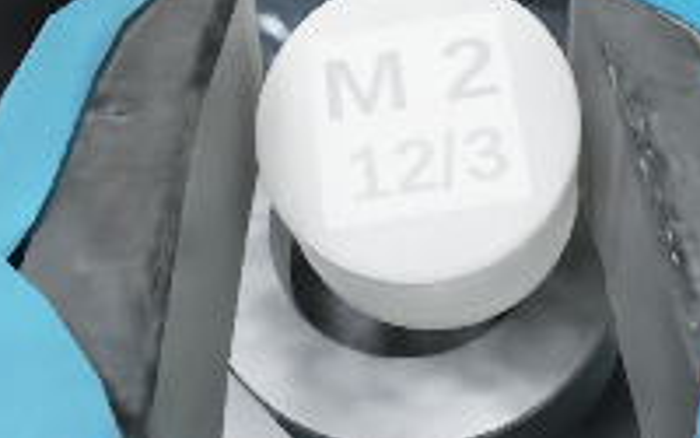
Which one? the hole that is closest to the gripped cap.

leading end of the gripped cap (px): (432, 178)
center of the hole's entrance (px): (407, 213)
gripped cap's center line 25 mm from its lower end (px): (416, 120)
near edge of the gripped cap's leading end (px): (474, 323)
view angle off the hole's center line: 24 deg
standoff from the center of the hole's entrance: 13.1 mm
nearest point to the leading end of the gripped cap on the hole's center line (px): (395, 177)

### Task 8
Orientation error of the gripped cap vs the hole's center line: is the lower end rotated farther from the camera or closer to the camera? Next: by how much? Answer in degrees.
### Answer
farther, 9 deg

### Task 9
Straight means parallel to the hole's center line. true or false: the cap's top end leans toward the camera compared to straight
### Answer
true

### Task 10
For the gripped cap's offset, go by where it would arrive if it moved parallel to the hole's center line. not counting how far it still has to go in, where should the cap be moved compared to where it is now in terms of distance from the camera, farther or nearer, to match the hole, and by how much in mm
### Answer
farther, 1.9 mm

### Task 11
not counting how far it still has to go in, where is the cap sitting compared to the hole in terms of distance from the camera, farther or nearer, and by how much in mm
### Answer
nearer, 1.9 mm
